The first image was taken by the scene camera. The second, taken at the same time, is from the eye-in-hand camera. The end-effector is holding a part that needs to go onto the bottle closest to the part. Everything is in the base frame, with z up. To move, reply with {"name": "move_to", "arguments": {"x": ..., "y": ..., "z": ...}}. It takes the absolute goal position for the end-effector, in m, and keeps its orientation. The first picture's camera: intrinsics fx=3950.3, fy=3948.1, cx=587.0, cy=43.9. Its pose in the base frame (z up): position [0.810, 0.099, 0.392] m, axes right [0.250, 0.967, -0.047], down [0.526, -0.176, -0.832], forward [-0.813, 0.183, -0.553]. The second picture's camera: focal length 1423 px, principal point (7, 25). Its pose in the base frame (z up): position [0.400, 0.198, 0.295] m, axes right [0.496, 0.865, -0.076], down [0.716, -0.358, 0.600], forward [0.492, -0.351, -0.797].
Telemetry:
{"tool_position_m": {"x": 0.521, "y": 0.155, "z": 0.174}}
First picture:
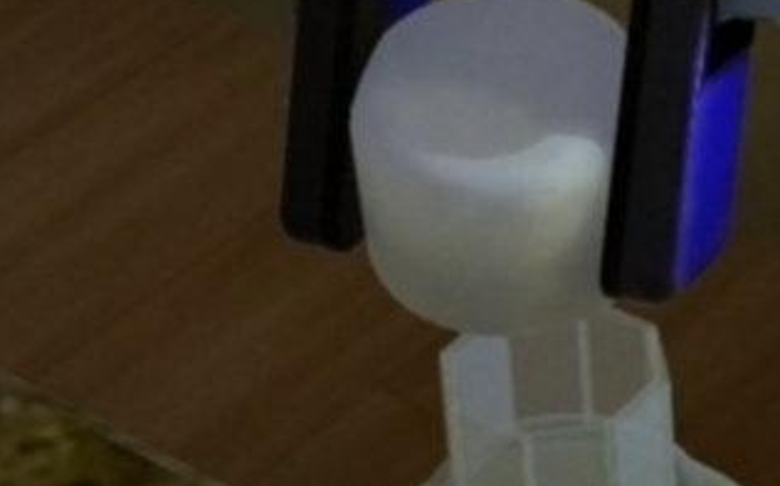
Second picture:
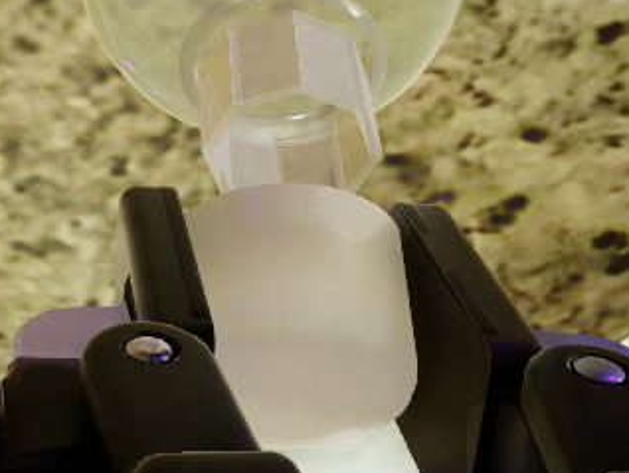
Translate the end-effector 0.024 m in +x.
{"name": "move_to", "arguments": {"x": 0.545, "y": 0.155, "z": 0.174}}
